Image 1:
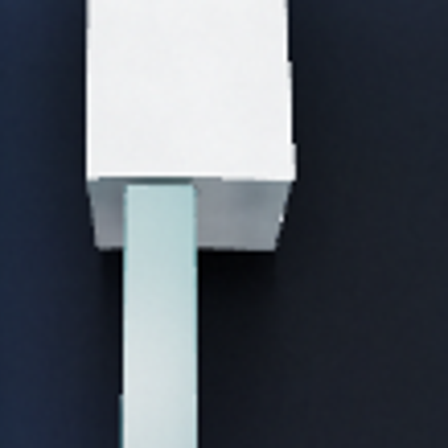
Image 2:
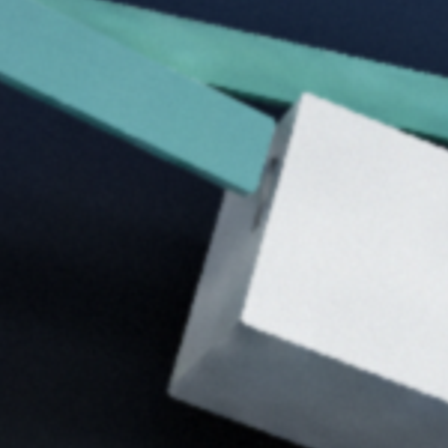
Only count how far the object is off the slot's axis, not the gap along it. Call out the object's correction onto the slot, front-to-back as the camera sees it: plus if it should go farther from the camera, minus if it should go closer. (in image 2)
+4.1 mm
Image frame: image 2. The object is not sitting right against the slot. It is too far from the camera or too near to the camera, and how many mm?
Too near to the camera, by 4.1 mm.
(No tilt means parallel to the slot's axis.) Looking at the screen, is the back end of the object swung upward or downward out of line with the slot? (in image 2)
upward
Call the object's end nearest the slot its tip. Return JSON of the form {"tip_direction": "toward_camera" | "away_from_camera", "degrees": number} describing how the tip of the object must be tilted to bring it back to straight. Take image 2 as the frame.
{"tip_direction": "toward_camera", "degrees": 6}
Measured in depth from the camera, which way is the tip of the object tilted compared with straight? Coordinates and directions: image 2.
Away from the camera
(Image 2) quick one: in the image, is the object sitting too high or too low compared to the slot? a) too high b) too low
a
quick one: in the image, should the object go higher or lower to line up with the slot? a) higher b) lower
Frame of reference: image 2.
b
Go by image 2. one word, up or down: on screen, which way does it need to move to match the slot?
down
